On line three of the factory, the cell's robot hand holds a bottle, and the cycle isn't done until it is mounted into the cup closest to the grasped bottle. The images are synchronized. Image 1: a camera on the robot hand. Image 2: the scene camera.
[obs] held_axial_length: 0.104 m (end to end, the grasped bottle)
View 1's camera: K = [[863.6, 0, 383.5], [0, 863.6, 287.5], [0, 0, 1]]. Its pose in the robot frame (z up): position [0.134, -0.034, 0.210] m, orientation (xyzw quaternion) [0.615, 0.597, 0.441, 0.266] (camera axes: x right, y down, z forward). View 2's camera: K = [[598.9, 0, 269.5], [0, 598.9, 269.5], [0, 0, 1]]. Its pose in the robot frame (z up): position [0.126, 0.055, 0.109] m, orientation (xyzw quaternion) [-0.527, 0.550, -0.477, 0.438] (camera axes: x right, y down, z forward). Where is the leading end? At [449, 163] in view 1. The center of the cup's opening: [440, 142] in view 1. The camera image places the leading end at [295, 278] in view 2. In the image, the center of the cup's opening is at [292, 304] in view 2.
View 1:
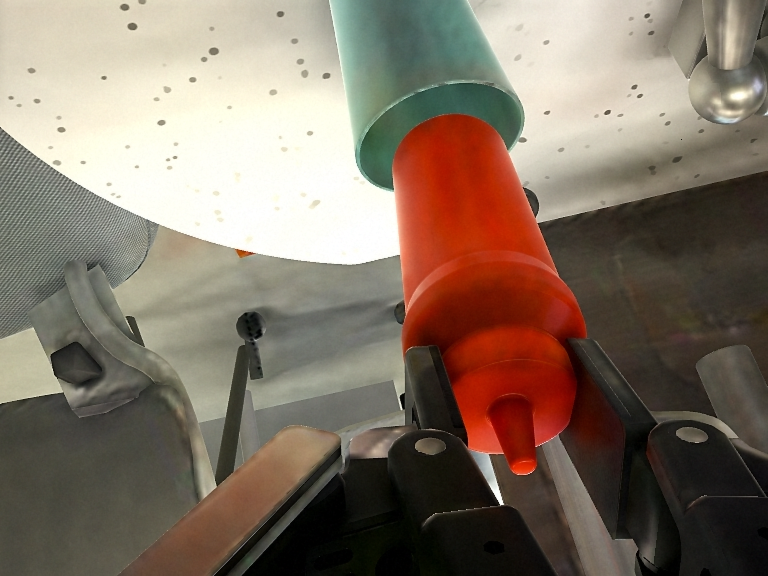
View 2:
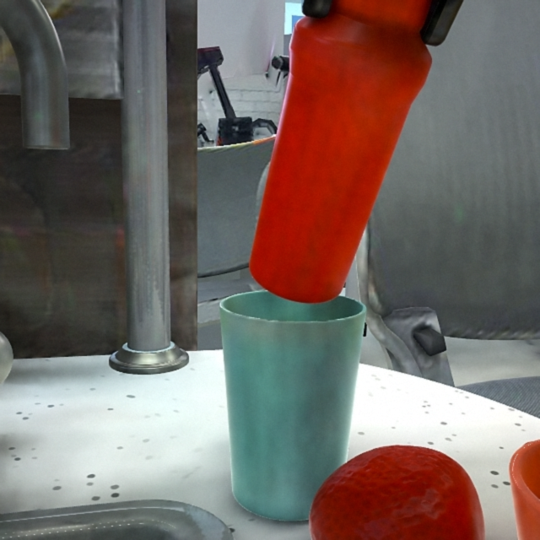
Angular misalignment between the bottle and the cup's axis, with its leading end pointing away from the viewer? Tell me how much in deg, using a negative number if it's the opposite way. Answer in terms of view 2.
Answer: 20

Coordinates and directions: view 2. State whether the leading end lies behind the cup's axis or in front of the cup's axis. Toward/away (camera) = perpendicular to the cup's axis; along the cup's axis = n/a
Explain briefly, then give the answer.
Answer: View 2: leading end at [295, 278], cup at [292, 304]
View 1: leading end at [449, 163], cup at [440, 142]
Let g be the gap along the axis, d the offset away from view 2's camera, and s the offset to the right in view 2
s ≈ 0.6 mm
In view 2 it looks 8.4 mm out along the axis: 0.98 g + 0.22 d = 8.4
In view 1 it looks 0.4 mm across the axis (right is positive): -0.45 d - 0.89 s = 0.4
Solving: g = 9.0 mm, d = -2.1 mm
So: In front

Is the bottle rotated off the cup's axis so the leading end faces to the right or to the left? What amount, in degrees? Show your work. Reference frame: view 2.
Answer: Leading end at [295, 278]
50 mm back along its center line: [337, 130]
If it were straight, that would be at [299, 119]
The difference has a component of 36.9 px to the right
At about 3.38 px/mm, that's 36.9 / 3.38 = 10.9 mm
Its tail end leans asin(10.9 / 50) = 13° that way, so its leading end points to the left
So: Left, 13°
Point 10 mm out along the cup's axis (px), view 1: [450, 170]
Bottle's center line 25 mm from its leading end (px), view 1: [462, 215]
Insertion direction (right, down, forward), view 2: [-0.02, 0.99, 0.16]
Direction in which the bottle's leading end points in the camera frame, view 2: [-0.22, 0.84, 0.49]
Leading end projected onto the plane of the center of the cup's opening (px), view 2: [294, 305]
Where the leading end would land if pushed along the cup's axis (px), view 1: [440, 137]

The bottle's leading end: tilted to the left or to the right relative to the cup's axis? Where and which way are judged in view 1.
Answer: Right

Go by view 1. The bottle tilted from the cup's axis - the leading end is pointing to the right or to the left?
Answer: Right
